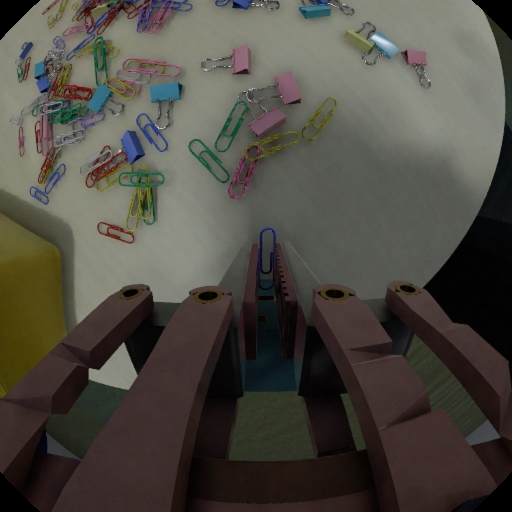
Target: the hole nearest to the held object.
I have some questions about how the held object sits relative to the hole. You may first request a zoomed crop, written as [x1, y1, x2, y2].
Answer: [220, 220, 320, 320]
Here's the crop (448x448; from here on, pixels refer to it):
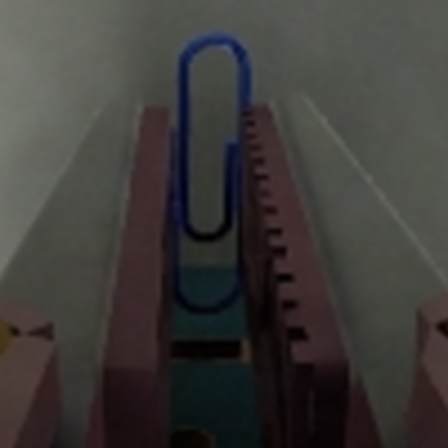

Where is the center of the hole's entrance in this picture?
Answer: (187, 350)

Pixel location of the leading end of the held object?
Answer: (207, 314)

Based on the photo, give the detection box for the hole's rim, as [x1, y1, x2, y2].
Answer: [128, 339, 246, 360]

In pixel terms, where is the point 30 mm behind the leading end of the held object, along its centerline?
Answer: (206, 67)

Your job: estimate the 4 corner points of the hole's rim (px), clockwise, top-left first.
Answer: (131, 339), (244, 339), (246, 360), (128, 360)

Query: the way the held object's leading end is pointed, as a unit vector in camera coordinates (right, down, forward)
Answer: [0.02, 0.90, 0.44]

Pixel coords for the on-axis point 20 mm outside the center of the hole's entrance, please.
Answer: (187, 186)

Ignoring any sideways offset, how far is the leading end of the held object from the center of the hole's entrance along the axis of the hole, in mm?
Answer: 5 mm

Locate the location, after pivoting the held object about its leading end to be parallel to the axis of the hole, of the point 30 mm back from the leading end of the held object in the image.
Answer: (208, 54)

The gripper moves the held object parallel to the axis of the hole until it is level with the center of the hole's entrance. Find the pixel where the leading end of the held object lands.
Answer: (207, 349)

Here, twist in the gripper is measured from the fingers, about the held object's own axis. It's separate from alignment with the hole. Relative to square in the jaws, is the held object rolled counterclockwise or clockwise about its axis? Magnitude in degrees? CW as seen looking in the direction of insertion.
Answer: Counterclockwise, 8 degrees

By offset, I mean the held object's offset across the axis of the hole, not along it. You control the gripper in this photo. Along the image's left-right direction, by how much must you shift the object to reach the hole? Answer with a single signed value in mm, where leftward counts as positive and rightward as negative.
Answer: +2 mm

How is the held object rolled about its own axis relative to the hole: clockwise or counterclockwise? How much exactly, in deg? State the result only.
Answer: Counterclockwise, 9 degrees

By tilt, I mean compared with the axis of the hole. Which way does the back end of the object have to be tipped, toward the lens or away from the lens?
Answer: Away from the lens

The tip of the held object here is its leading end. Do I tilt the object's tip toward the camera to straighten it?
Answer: Yes.

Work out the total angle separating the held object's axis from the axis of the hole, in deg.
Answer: 10 degrees

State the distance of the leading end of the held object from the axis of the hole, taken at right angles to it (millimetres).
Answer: 2 mm
